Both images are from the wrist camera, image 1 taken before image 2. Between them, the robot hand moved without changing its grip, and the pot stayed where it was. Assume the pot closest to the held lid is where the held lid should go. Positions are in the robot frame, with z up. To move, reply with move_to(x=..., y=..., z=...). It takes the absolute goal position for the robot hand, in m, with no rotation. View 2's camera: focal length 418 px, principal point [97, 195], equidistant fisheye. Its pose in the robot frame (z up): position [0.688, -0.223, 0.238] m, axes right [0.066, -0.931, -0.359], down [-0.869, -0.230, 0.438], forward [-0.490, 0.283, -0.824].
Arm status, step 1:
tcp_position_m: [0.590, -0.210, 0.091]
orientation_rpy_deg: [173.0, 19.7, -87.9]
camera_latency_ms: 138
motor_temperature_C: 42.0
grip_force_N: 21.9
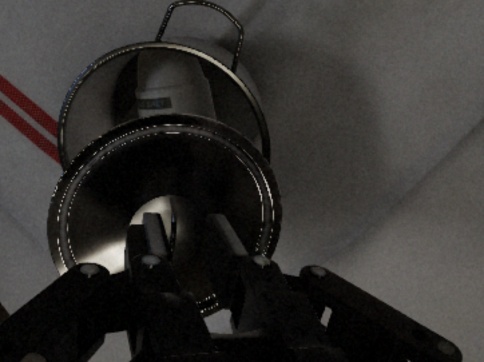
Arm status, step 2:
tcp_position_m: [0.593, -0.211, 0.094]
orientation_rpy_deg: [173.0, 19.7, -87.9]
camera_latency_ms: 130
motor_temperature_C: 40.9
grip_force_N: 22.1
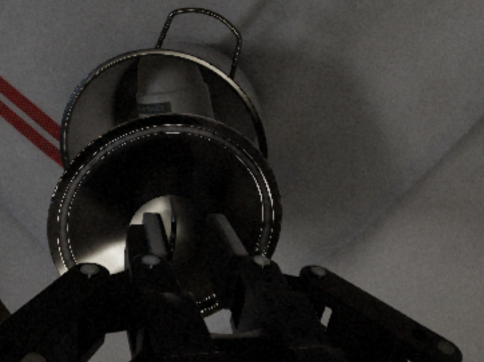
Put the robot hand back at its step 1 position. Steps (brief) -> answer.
Now at [0.593, -0.211, 0.094]
Move by [-0.003, 0.001, -0.003]
x: 0.593 - 0.003 = 0.590
y: -0.211 + 0.001 = -0.210
z: 0.094 - 0.003 = 0.091
So: move_to(x=0.590, y=-0.210, z=0.091)
